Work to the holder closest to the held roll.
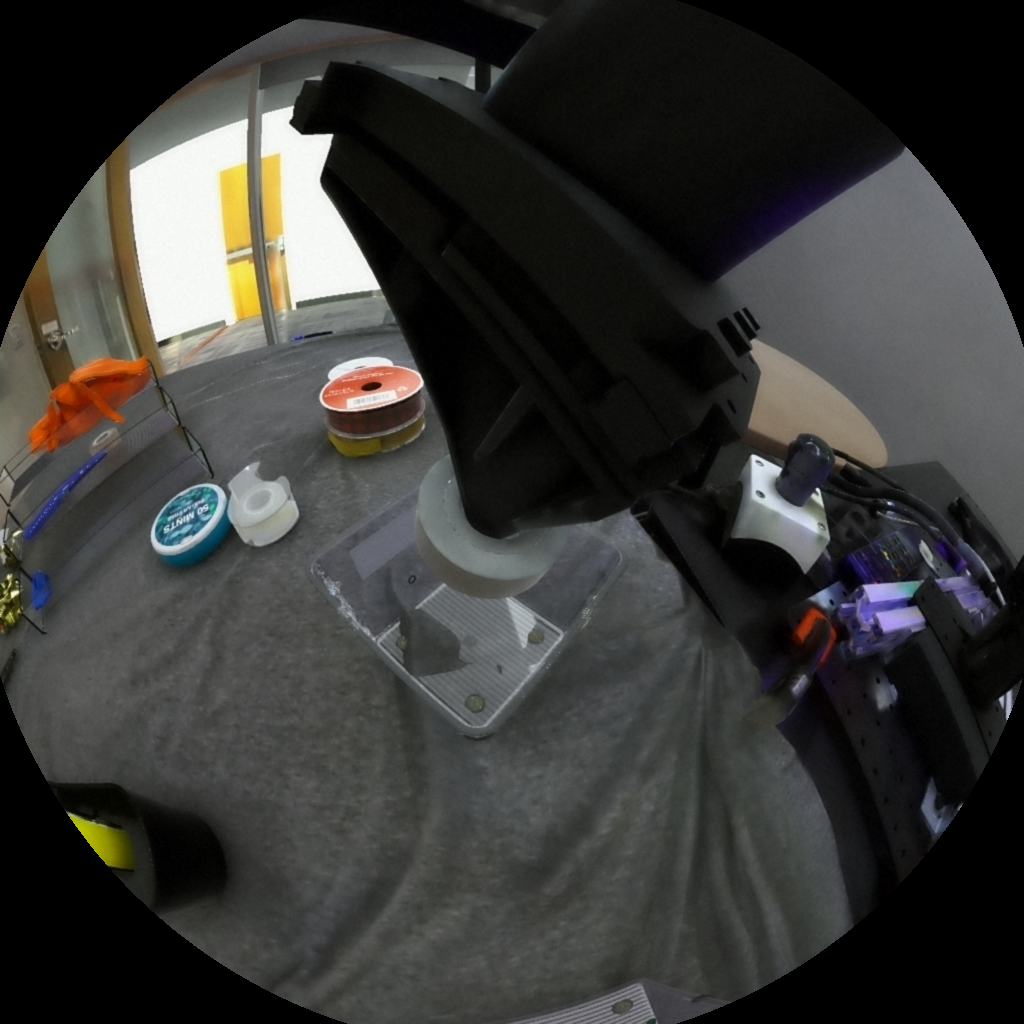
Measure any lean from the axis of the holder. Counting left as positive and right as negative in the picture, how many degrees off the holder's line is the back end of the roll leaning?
-11.6°

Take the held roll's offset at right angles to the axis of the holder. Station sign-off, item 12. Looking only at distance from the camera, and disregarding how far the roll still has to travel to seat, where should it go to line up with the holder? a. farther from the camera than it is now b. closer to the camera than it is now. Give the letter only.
b

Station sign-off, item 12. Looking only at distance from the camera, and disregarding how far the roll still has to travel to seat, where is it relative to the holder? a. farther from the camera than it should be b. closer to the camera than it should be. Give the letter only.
a

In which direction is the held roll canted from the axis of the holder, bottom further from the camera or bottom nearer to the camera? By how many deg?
further, 11.9°

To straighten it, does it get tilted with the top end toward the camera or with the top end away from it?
Top away
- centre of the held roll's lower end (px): (485, 532)
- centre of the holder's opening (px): (467, 561)
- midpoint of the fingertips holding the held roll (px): (489, 519)
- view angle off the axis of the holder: 37.8°
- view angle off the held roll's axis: 32.8°
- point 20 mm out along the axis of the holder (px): (466, 525)
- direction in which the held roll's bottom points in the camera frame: [-0.28, 0.54, 0.79]
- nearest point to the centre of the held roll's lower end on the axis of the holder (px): (466, 542)
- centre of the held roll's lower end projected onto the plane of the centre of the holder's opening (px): (485, 550)
